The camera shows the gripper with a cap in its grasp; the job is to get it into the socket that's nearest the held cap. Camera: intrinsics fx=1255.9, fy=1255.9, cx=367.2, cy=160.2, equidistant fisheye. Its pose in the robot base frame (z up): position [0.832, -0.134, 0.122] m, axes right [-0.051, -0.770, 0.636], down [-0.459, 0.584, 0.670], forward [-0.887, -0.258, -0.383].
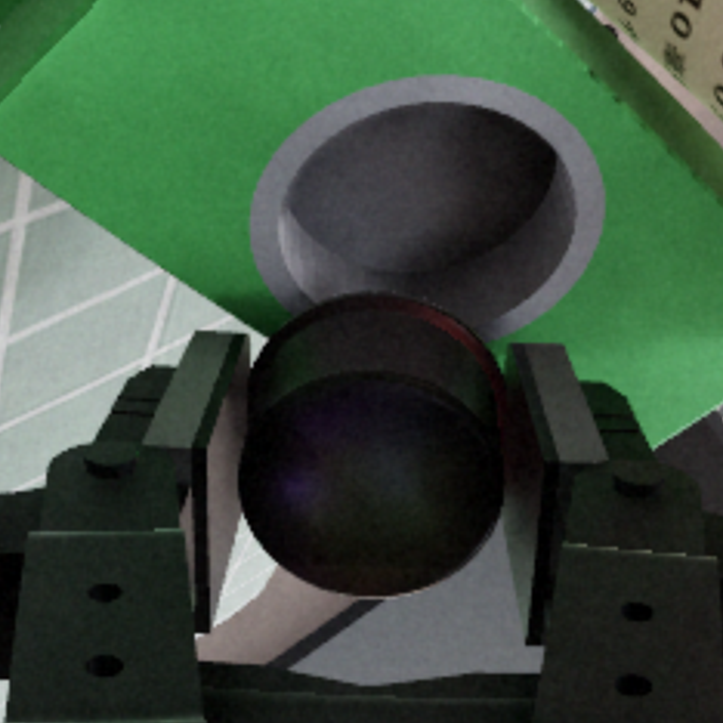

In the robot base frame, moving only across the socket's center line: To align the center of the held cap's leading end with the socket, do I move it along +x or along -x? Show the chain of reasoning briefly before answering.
Move right ≈ 9.2 mm, along [0.02, -0.83, 0.55]
Move farther from the camera ≈ -23.4 mm, along [-0.90, 0.23, 0.38]
x: 9.2 × 0.02 + -23.4 × -0.9 = 21.2 mm
Answer: +x
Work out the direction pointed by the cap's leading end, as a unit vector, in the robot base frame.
[-0.72, -0.45, -0.53]
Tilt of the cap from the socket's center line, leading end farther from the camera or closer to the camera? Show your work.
Leading end at x=376, y=410
20 mm back along its center line: x=370, y=493
If it were straight, that would be at x=388, y=535
The difference has a component of 35.8 px closer to the camera
At about 5.31 px/mm, that's 35.8 / 5.31 = 6.7 mm
Its tail end leans asin(6.7 / 20) = 20° that way, so its leading end points farther from the camera
Answer: farther
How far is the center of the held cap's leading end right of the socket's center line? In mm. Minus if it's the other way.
-9.2
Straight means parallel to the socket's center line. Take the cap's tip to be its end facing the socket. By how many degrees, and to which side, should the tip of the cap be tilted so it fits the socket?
4° to the left
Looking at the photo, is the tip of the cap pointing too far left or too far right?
It's pointing too far right.
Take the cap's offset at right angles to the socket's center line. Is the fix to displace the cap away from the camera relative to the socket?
No
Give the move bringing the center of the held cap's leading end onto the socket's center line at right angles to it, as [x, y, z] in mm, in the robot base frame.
[21.1, -13.1, -3.8]
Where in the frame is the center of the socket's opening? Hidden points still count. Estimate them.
x=429, y=227
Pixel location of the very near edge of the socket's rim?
x=416, y=103
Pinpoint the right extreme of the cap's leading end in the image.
x=508, y=397
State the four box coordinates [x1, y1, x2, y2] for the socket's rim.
[279, 102, 576, 335]
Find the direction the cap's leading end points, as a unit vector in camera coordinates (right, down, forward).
[0.04, -0.29, 0.96]
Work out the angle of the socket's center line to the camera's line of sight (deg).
39
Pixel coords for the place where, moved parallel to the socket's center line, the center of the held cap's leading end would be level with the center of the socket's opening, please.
x=373, y=374
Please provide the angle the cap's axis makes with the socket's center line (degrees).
20
